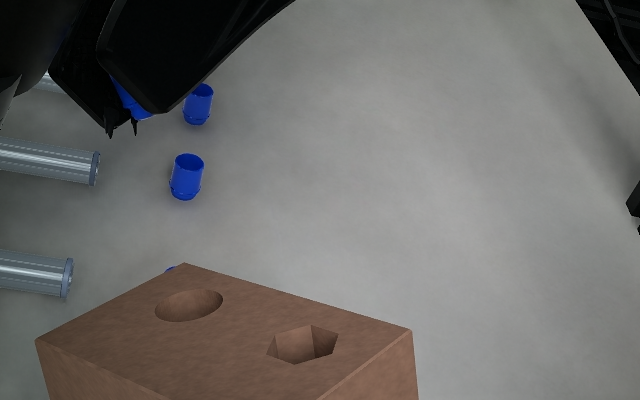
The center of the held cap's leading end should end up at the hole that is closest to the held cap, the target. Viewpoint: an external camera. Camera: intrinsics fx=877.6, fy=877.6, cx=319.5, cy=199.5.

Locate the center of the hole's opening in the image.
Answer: [188, 305]
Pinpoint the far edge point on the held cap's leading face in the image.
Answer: [154, 108]
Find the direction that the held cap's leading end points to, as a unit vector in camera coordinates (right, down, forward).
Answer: [0.38, 0.87, 0.32]
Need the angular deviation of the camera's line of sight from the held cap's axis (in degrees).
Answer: 81°
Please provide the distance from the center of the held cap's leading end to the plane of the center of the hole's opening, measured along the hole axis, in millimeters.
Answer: 49 mm
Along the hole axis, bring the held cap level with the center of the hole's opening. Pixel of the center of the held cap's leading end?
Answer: [189, 290]
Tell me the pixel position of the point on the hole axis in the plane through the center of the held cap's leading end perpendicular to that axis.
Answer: [152, 120]
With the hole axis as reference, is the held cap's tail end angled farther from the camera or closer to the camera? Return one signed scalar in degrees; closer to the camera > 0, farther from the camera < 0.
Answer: -4
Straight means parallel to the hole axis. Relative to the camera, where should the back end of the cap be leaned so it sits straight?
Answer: Toward the camera
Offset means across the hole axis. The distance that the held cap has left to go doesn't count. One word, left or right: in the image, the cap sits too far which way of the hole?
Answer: right
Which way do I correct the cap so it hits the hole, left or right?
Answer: left
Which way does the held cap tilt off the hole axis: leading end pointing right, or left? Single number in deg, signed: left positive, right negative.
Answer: -15
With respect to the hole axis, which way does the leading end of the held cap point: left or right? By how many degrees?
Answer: Right, 15°
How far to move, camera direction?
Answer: 8 mm toward the camera.
